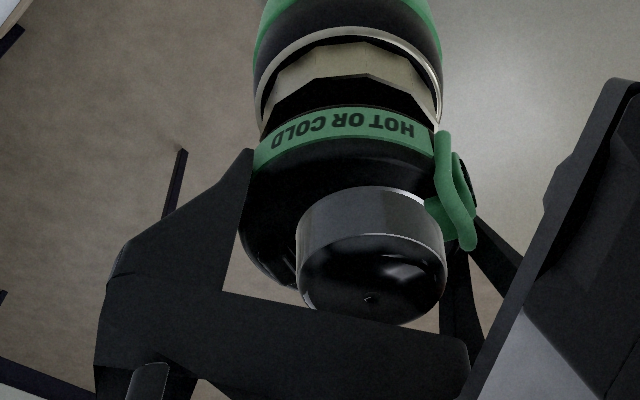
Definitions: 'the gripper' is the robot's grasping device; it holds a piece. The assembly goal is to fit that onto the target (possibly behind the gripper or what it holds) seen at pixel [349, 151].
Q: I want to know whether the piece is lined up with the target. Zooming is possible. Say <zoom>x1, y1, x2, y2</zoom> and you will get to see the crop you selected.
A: <zoom>210, 30, 580, 400</zoom>
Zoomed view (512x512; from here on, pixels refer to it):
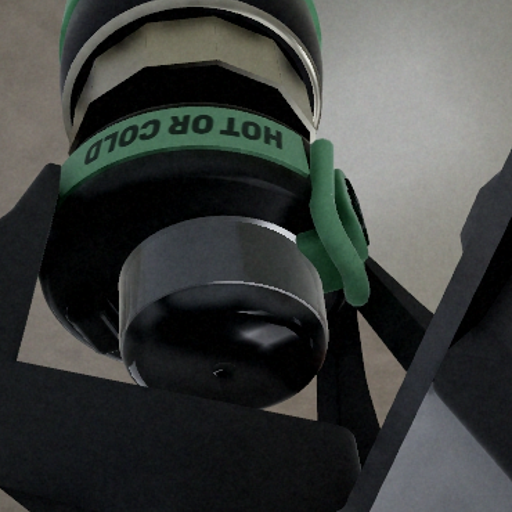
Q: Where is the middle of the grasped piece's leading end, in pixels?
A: (192, 219)
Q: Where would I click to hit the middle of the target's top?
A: (192, 167)
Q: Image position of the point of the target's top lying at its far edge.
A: (195, 252)
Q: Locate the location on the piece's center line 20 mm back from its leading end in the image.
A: (194, 278)
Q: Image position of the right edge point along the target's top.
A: (317, 163)
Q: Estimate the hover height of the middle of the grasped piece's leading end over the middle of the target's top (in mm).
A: 16
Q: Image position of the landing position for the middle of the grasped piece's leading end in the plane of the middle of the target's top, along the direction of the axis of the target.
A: (191, 178)
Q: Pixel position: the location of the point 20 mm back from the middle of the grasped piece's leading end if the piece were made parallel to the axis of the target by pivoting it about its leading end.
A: (194, 278)
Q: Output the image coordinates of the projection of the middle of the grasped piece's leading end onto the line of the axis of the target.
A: (194, 208)
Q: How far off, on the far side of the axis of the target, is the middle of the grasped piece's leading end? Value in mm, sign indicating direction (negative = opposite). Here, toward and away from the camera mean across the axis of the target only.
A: 4
